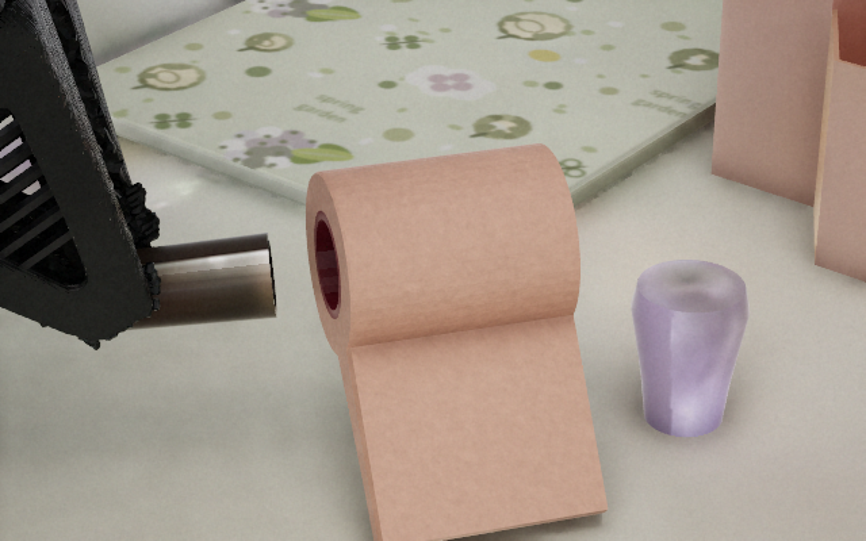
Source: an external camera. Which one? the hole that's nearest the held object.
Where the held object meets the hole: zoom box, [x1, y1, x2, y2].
[100, 150, 380, 430]
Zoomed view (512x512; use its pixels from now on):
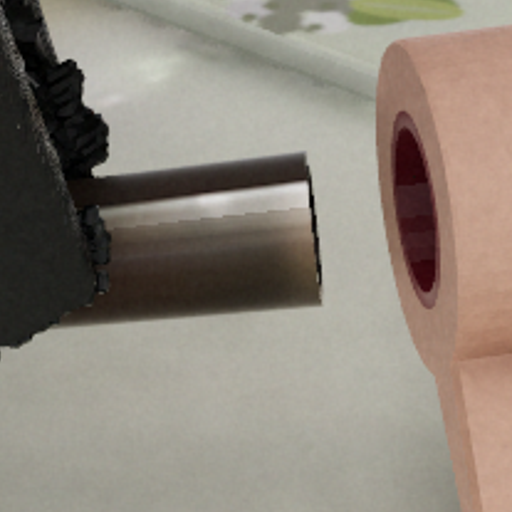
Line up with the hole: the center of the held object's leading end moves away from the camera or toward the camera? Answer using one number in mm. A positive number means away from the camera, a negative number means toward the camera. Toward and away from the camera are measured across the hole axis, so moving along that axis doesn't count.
0.1
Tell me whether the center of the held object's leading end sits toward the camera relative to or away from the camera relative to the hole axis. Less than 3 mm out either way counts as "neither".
neither
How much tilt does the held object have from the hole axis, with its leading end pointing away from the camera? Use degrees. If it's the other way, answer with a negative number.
-13
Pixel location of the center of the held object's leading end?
(314, 228)
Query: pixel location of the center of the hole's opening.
(415, 210)
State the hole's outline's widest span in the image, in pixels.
168
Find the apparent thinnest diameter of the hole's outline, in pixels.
34
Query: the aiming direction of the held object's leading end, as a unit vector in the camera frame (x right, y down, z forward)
[0.99, -0.11, 0.03]
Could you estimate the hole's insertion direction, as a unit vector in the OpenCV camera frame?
[0.96, -0.13, 0.25]
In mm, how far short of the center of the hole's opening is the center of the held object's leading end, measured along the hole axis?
11.6 mm
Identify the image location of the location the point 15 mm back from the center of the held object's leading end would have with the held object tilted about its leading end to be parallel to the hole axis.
(182, 246)
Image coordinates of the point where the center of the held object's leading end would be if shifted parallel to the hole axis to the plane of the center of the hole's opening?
(416, 214)
